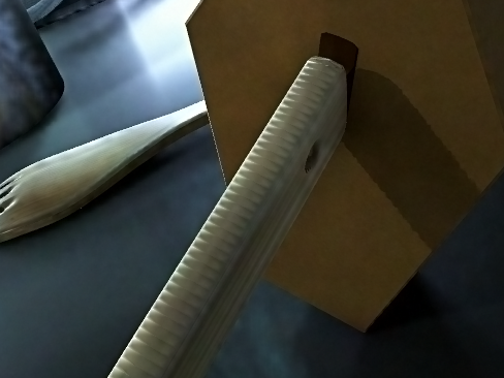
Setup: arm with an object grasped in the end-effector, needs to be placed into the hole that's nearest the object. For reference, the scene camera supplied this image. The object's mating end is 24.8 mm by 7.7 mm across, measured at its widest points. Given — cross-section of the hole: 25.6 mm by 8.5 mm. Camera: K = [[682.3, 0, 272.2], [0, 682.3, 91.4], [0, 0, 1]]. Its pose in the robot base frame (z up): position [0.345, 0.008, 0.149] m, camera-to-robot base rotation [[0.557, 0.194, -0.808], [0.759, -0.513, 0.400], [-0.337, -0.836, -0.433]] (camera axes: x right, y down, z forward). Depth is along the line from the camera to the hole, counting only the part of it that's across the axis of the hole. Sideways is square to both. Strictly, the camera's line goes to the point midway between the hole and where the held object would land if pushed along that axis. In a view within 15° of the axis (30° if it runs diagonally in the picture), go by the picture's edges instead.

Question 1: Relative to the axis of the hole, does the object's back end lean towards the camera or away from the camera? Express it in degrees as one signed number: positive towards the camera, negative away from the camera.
-13.2

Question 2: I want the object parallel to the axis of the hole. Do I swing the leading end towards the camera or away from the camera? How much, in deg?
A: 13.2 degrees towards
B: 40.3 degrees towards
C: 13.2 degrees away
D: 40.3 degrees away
C

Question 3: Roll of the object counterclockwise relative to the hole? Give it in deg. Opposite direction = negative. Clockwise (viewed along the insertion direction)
0.5

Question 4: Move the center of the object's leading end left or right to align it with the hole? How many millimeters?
0 mm

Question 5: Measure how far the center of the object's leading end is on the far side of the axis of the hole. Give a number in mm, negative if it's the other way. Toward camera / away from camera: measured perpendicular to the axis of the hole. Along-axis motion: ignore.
-2

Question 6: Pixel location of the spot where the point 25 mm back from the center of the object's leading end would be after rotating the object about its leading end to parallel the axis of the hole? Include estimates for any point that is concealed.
(272, 163)

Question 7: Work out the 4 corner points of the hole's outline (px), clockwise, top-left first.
(321, 29), (359, 43), (344, 135), (310, 121)

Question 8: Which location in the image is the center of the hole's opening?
(333, 85)

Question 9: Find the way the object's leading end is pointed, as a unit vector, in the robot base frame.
[-0.25, 0.94, 0.22]

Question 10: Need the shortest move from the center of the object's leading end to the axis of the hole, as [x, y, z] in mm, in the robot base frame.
[-1.6, -0.6, -0.8]

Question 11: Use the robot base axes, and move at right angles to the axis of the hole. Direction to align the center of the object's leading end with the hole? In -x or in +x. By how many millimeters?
2 mm -x

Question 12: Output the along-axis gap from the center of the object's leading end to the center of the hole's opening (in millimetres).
3

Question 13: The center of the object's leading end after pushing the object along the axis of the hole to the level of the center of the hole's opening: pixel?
(339, 82)

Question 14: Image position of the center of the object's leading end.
(333, 88)

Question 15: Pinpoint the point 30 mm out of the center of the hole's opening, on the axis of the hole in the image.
(259, 174)
